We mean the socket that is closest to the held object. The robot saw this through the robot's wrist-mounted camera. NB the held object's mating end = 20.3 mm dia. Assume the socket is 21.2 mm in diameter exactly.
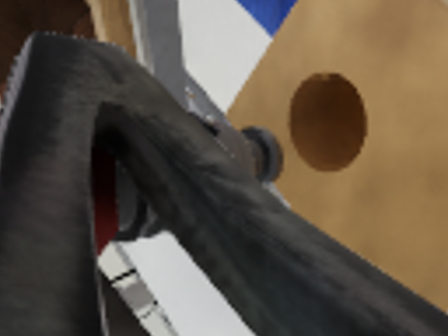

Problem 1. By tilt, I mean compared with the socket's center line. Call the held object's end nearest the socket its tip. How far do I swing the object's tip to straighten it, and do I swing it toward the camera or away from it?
6°, toward the camera
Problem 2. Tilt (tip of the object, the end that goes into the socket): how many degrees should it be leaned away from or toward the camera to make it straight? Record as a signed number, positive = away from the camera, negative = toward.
-6°
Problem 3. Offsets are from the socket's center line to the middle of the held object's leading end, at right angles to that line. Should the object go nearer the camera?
Yes
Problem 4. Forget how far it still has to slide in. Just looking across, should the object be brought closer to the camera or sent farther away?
closer
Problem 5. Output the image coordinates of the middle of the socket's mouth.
(326, 122)
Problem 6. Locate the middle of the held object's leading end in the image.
(260, 156)
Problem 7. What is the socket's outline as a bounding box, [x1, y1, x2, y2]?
[288, 71, 366, 172]
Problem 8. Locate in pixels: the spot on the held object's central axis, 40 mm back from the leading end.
(101, 182)
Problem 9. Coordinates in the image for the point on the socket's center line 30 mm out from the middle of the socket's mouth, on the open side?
(218, 131)
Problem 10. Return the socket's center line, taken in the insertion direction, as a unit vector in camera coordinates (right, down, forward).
[0.78, 0.03, 0.63]
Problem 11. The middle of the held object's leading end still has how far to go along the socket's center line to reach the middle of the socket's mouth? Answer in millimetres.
17.0 mm
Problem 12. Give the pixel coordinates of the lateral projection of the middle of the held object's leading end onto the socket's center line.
(269, 127)
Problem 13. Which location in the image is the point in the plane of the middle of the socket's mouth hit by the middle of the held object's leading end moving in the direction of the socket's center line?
(317, 149)
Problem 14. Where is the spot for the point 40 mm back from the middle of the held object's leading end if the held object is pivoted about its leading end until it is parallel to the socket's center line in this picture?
(83, 176)
